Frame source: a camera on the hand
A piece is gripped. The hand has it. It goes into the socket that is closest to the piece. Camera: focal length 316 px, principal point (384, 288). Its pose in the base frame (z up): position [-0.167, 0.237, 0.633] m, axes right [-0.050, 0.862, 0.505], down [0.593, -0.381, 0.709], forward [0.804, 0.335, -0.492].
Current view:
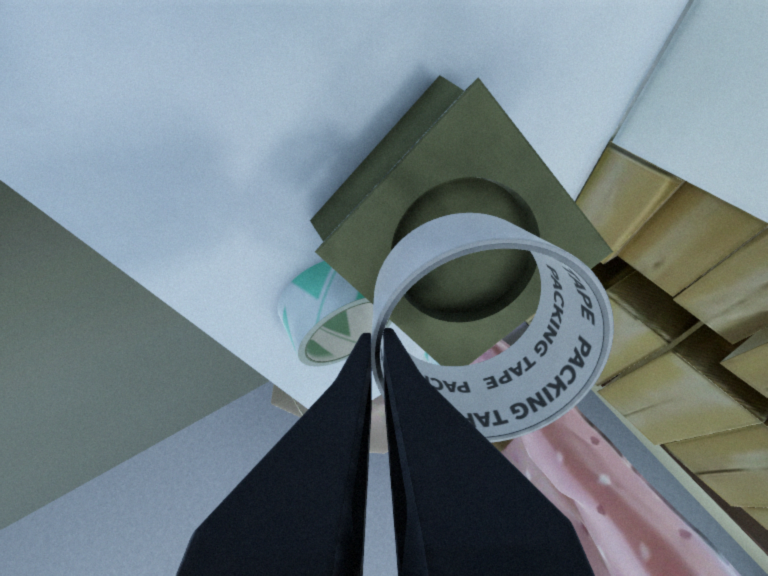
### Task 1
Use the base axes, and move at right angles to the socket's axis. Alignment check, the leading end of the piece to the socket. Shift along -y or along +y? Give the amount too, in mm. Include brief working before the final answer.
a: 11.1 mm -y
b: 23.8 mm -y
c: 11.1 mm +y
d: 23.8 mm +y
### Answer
Move right ≈ 9.2 mm, along [-0.05, 0.86, 0.51]
Move down in the image ≈ -13.3 mm, along [0.84, -0.24, 0.49]
y: 9.2 × 0.86 + -13.3 × -0.24 = 11.1 mm
Answer: c
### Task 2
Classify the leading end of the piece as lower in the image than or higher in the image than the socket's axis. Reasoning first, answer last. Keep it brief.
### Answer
Leading end at (460, 300), socket at (464, 255)
Gap along the axis ≈ 33.6 mm
Pushed straight in, it lands at (447, 277)
Its miss has a component of 22.3 px down in the image
Scale that way ≈ 1.68 px/mm
Offset = 22.3 / 1.68 = 13.3 mm
Answer: Lower
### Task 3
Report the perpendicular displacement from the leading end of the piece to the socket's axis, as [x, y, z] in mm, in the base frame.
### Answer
[-11.5, 11.1, -1.9]
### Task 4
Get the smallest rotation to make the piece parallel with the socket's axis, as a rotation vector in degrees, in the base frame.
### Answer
[0, -2, -1]
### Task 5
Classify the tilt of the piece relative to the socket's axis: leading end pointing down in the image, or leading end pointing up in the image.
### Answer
Up
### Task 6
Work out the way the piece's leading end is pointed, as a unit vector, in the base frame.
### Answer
[0.52, 0.45, -0.73]
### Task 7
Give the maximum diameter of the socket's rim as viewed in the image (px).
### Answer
154 px
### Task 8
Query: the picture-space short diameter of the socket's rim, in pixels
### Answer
140 px
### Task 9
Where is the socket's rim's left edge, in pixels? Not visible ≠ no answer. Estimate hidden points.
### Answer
(390, 255)
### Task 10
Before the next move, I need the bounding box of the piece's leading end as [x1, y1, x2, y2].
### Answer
[374, 213, 547, 370]
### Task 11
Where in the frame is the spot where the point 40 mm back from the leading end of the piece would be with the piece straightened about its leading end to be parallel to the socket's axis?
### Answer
(485, 342)
